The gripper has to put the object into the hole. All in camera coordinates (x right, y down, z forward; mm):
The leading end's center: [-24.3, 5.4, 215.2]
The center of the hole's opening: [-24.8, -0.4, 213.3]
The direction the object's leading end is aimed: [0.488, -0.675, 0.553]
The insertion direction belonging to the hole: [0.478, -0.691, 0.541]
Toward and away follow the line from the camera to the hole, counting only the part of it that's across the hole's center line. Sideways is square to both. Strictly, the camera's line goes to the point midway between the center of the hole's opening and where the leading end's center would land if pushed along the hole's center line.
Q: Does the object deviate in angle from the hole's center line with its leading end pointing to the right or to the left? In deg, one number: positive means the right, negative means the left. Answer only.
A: 1.1

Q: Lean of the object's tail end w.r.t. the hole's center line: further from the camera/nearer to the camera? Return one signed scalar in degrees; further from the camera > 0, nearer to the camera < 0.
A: -0.7

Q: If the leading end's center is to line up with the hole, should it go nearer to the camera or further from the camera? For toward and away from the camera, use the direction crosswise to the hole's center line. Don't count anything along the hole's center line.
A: nearer

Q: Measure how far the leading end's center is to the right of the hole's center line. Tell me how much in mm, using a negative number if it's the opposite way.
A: 4.1
